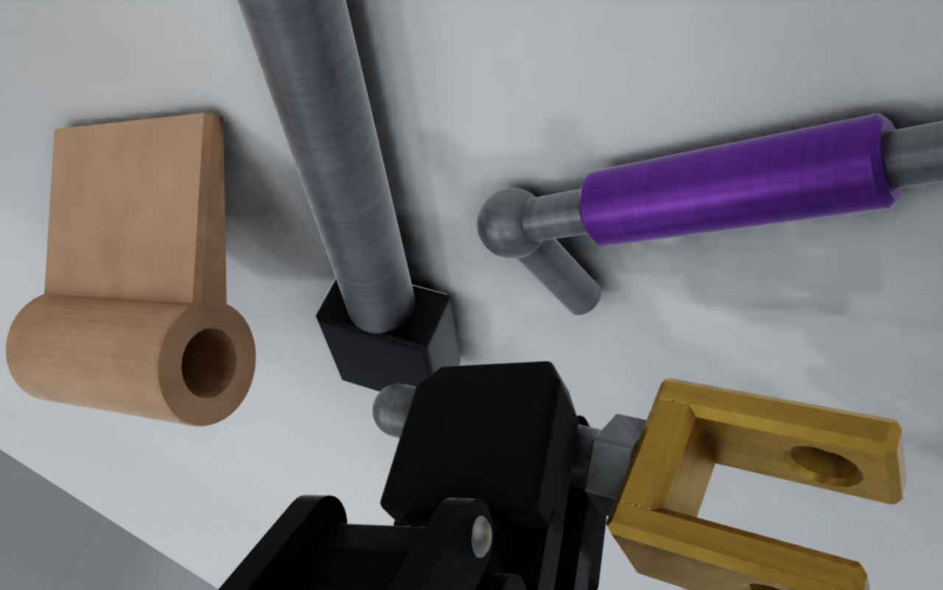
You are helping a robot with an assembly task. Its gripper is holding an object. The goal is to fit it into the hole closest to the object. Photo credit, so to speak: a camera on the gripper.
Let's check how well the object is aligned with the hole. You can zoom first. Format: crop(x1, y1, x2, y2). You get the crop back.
crop(80, 200, 430, 550)
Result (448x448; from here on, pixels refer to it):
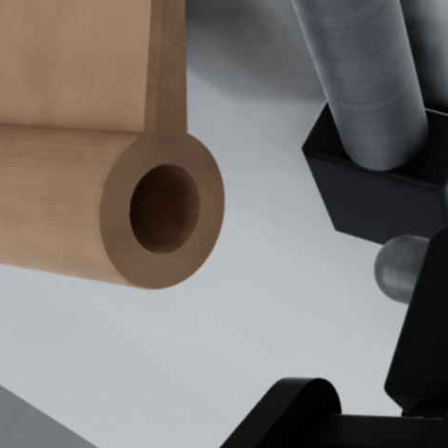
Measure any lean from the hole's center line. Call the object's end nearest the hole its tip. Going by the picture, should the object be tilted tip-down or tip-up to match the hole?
tip-down
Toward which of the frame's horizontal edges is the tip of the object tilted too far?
Toward the top edge
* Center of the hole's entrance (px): (165, 208)
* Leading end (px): (382, 262)
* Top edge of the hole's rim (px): (173, 164)
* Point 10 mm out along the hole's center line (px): (224, 215)
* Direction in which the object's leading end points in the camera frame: [-0.82, -0.12, 0.57]
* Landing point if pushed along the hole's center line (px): (160, 233)
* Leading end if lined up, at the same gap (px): (387, 234)
